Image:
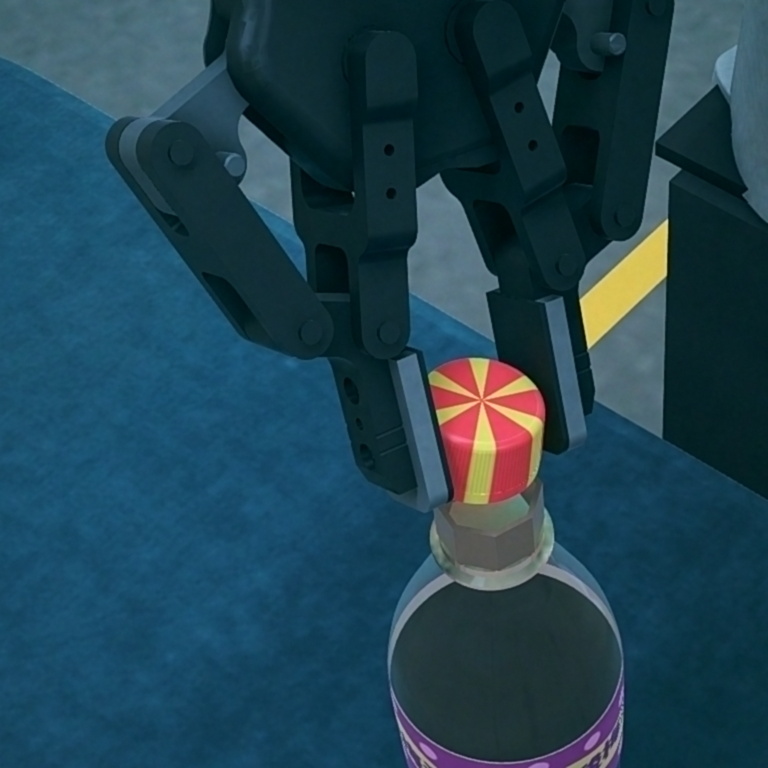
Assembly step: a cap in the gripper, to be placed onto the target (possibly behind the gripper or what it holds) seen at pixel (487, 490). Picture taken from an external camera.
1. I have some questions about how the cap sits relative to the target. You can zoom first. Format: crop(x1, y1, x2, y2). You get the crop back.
crop(370, 360, 590, 580)
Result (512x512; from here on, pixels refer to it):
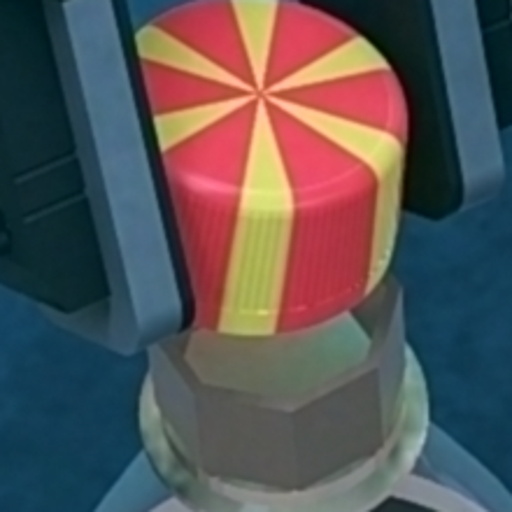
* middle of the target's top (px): (272, 304)
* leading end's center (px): (238, 217)
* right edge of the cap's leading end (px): (393, 221)
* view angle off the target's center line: 35°
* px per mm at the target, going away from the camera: 8.1
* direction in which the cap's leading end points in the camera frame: [-0.09, 0.70, 0.71]
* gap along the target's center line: 8 mm
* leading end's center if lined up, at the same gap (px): (267, 256)
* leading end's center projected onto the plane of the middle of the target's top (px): (243, 265)
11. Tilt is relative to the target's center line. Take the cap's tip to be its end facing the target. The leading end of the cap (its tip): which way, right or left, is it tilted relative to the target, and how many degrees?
Left, 11°
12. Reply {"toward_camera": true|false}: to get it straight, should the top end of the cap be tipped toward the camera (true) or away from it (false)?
{"toward_camera": true}
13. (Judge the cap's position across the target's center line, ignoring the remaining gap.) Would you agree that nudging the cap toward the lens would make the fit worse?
No
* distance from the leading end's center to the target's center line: 6 mm
